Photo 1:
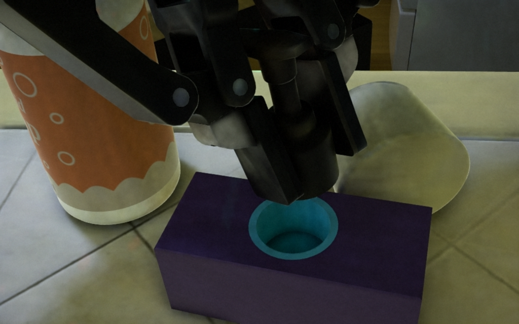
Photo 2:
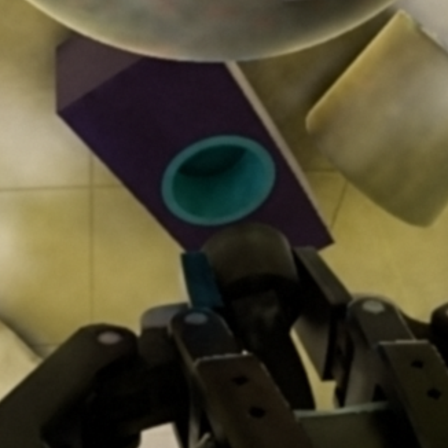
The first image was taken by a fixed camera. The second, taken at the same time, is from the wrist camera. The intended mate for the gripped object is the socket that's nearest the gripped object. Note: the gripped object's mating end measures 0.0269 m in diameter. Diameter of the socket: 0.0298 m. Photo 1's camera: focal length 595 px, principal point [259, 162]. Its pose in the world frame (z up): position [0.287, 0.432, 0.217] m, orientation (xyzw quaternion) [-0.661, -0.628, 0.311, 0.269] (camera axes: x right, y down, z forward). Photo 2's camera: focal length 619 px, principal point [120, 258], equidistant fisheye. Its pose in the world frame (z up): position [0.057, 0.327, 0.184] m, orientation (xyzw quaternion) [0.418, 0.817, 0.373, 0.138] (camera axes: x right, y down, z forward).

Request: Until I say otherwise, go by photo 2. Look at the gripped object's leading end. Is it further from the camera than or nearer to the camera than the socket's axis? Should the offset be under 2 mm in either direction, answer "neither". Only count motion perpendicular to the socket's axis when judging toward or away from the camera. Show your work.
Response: Photo 2: leading end at [243, 258], socket at [219, 182]
Photo 1: leading end at [302, 176], socket at [293, 224]
Let g be the gap along the axis, d the offset away from photo 2's camera, and s the offset to the right in photo 2
s ≈ 0.3 mm
In photo 2 it looks 22.5 mm out along the axis: 0.67 g + 0.74 d = 22.5
In photo 1 it looks 17.2 mm out along the axis: 0.67 g - 0.38 d + 0.63 s = 17.2
Solving: g = 28.2 mm, d = 4.9 mm
=> Further
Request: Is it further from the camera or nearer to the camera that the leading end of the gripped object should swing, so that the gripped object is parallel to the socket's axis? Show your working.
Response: If it were straight, the gripped object would be seen about 49° from end-on
It's seen about 42° from end-on
Its rear end leans 49 - 42 = 7° nearer to the camera, so its leading end points further from the camera
=> Nearer
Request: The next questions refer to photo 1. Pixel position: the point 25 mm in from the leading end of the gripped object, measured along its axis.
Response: [292, 120]
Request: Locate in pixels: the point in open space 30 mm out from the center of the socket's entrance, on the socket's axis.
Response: [290, 168]
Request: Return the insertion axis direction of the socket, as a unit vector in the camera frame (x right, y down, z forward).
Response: [0.07, 0.75, 0.66]
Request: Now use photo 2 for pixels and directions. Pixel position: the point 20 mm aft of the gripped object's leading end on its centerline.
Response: [256, 308]
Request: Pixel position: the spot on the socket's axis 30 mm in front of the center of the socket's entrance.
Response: [240, 252]
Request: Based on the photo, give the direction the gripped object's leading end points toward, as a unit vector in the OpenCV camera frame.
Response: [-0.03, -0.65, 0.76]
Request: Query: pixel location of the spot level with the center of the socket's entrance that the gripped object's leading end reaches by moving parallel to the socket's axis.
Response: [223, 193]
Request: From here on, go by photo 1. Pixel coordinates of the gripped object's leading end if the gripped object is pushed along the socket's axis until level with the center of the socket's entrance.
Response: [304, 228]
